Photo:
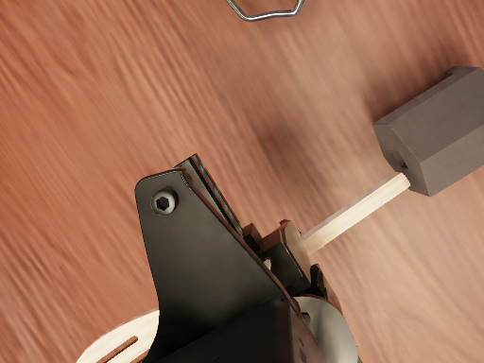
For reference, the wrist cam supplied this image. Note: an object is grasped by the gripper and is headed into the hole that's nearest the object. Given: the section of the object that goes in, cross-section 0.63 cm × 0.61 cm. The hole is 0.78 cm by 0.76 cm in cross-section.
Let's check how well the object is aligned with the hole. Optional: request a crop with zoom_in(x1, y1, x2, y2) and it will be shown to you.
zoom_in(334, 120, 484, 270)
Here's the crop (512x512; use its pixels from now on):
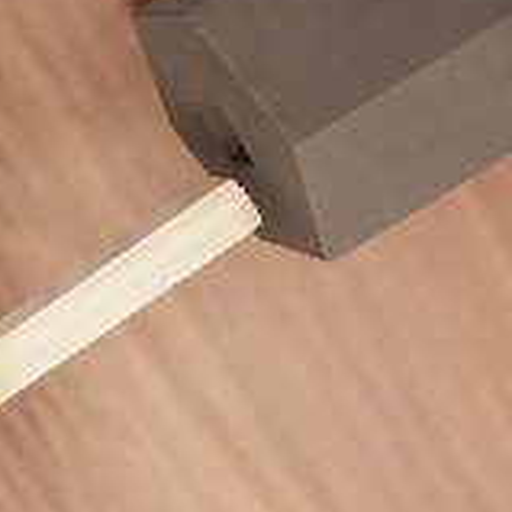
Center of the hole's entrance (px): (224, 134)
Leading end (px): (238, 196)
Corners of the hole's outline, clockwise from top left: (195, 103), (220, 106), (255, 167), (228, 161)
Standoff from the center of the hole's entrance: 2.8 mm
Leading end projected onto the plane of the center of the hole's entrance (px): (260, 183)
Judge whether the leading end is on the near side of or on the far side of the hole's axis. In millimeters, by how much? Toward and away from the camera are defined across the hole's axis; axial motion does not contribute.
0.5 mm to the near side
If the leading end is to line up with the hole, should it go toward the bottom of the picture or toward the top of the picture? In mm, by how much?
6.6 mm up
